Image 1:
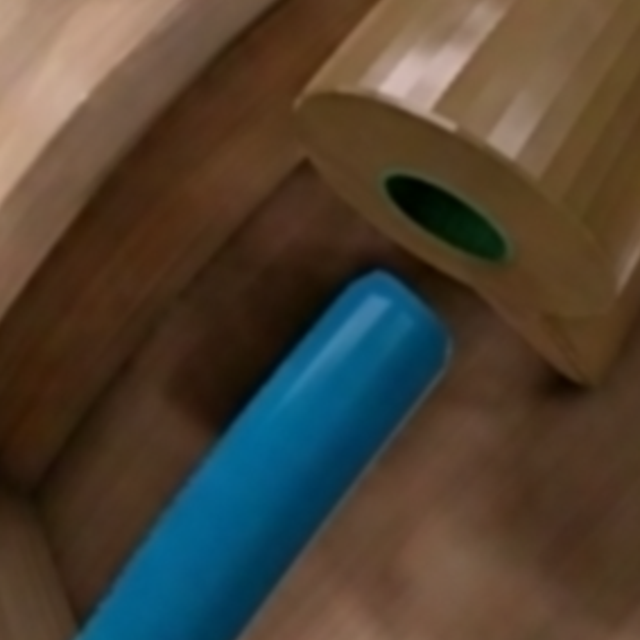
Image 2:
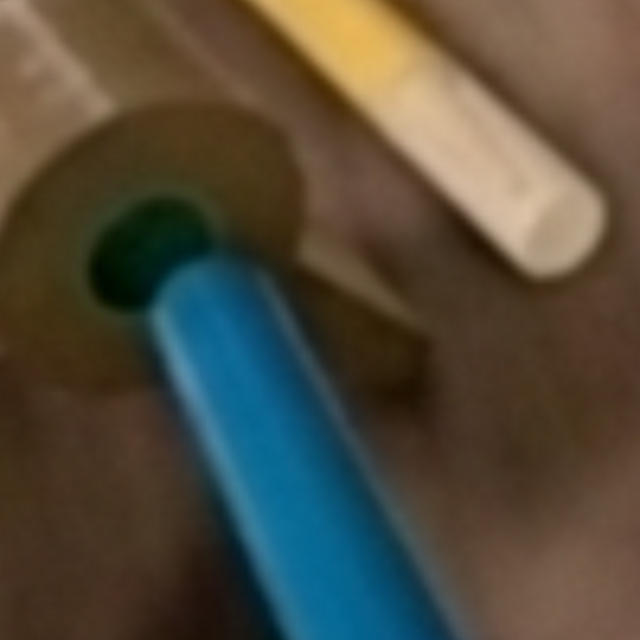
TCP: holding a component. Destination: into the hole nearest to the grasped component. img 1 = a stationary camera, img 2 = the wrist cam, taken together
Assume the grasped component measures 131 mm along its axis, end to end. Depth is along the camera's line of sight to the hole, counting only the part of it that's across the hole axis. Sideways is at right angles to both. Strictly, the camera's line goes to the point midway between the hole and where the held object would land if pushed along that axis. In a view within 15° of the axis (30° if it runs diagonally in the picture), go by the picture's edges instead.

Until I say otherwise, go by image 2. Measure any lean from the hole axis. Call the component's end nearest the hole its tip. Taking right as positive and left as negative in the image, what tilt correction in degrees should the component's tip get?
-8°
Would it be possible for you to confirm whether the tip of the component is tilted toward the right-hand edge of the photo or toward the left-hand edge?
It is tilted toward the right-hand edge.
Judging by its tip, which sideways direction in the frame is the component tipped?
Right
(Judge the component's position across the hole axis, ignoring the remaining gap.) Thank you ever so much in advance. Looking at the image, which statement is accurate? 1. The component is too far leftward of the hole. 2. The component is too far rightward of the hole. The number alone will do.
2
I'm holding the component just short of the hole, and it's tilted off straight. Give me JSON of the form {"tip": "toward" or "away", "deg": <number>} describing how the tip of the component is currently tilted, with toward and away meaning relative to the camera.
{"tip": "away", "deg": 8}
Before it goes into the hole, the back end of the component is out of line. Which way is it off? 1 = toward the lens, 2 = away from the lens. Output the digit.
1
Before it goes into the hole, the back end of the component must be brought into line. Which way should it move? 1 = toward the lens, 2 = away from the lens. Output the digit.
2
